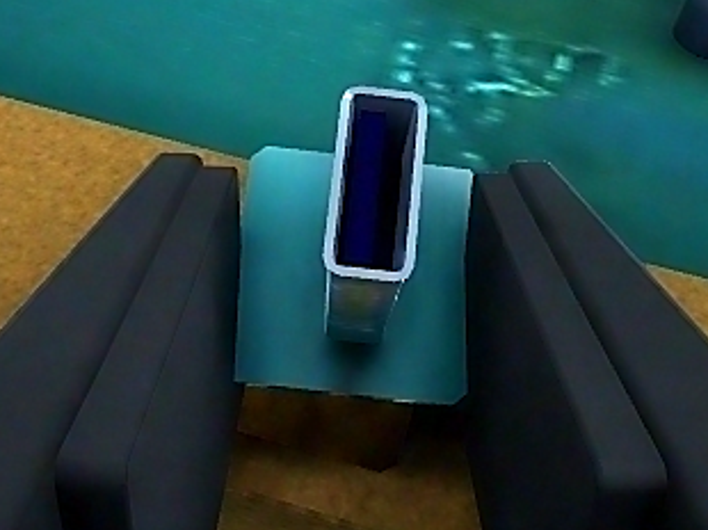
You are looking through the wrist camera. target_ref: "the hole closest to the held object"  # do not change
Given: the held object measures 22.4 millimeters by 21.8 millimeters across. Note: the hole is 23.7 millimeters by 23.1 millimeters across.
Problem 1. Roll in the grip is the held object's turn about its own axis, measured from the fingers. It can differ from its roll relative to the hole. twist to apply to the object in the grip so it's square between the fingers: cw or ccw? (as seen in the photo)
ccw
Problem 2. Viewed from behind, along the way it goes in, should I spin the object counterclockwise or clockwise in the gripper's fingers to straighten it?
counterclockwise
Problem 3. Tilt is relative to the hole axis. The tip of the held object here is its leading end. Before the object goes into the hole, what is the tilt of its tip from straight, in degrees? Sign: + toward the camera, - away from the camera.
-20°
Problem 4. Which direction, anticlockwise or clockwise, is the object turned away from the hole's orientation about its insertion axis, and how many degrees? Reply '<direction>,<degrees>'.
anticlockwise,11
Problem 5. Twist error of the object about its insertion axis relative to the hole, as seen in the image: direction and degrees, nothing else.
counterclockwise 11°
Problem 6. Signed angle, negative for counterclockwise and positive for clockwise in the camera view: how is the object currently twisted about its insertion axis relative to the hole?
-11°
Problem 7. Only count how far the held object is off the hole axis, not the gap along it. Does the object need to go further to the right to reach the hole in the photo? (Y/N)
N
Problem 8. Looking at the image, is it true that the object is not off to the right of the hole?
No
